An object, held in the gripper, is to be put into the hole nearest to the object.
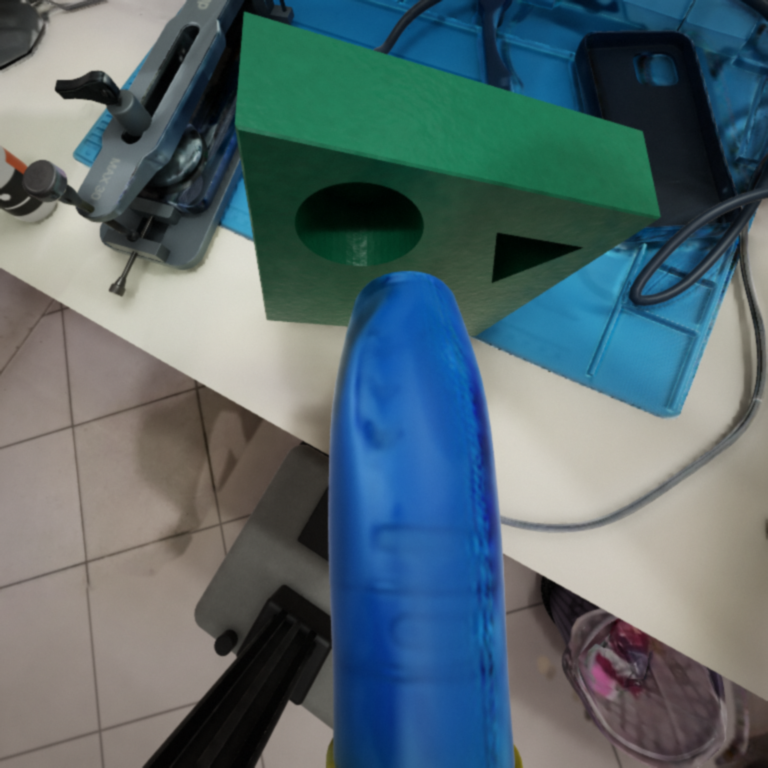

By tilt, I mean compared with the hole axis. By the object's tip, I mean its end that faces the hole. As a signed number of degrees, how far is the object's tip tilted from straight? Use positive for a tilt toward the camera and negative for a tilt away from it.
-10°
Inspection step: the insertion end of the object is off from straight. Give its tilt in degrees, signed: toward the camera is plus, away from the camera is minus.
-10°
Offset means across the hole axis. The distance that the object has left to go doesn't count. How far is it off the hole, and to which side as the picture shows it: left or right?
13.2 mm to the right
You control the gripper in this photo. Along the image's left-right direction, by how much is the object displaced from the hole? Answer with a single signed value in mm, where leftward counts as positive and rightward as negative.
-13.2 mm
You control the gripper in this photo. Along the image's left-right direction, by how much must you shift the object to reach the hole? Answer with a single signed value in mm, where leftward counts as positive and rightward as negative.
+13.2 mm
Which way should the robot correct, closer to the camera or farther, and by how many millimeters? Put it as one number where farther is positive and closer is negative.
-1.8 mm
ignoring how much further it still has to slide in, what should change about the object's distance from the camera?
make it closer
